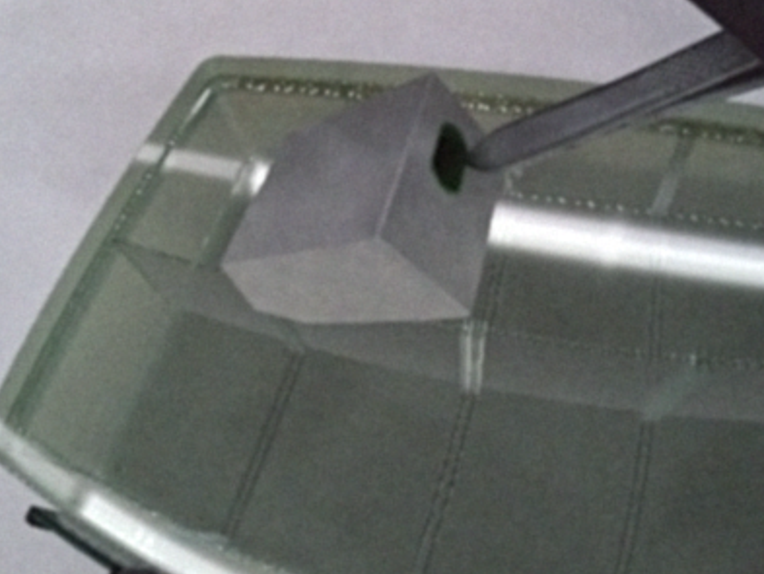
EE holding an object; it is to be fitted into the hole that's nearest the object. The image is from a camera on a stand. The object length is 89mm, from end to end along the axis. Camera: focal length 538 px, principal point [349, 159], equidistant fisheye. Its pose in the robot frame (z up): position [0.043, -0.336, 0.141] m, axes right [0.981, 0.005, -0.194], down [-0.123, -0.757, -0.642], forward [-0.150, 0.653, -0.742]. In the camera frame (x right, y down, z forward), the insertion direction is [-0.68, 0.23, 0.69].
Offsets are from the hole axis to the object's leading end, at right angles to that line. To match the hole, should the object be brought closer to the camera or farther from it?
Closer

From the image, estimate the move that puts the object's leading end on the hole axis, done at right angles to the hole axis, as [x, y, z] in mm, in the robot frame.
[-1.5, -0.2, 2.2]

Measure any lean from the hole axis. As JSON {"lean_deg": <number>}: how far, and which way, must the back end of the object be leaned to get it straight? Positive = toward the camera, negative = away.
{"lean_deg": -3}

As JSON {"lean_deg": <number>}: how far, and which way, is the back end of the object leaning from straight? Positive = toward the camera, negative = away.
{"lean_deg": 3}

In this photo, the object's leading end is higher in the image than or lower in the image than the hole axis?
Lower

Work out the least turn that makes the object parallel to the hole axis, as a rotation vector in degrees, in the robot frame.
[2, 4, 0]

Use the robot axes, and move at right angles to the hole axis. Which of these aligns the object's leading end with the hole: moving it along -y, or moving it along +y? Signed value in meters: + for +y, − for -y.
0.000

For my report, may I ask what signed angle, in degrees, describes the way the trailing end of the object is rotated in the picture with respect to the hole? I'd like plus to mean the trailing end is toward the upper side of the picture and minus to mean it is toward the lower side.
+4°

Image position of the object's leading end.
[467, 162]

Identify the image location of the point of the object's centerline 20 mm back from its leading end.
[581, 119]

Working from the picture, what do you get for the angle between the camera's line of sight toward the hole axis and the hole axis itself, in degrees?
56

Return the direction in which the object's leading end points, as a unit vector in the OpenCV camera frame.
[-0.63, 0.28, 0.73]

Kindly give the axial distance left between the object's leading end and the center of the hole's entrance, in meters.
0.001

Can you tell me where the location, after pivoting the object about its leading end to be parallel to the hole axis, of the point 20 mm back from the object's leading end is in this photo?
[587, 127]

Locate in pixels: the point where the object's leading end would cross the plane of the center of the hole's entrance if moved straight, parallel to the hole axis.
[460, 164]
